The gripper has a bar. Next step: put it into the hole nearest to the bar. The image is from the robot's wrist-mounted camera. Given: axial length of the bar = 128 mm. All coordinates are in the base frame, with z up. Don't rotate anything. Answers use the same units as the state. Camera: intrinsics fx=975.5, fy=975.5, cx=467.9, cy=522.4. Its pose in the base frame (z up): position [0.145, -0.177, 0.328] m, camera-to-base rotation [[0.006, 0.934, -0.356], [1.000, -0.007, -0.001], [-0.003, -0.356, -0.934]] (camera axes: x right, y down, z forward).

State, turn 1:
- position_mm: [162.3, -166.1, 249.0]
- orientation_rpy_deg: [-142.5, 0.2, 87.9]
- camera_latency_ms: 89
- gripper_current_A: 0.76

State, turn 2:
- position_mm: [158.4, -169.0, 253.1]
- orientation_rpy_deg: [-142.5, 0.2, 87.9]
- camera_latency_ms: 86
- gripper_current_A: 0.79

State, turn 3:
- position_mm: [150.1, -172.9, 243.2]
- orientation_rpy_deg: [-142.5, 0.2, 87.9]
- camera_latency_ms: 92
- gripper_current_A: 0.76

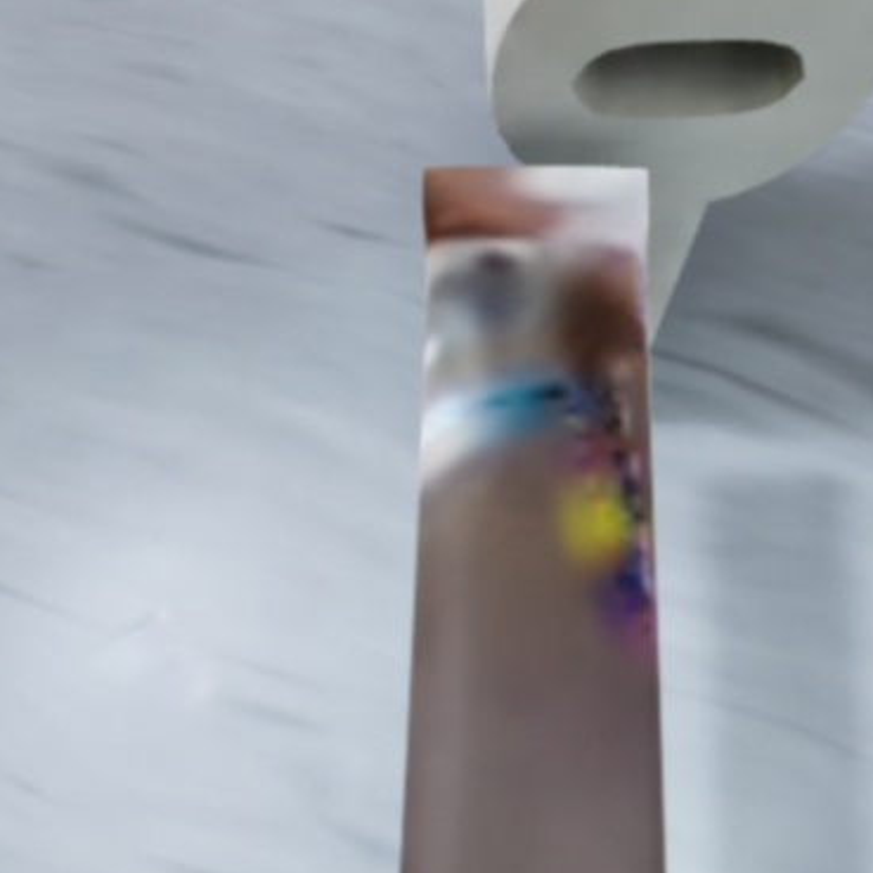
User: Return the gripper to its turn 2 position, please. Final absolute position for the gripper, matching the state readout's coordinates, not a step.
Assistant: [158.4, -169.0, 253.1]

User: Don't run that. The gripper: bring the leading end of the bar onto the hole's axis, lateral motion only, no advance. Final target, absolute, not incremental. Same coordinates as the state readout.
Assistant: [149.8, -158.0, 247.3]

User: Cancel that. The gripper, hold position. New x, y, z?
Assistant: [150.1, -172.9, 243.2]

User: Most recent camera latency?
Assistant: 92 ms
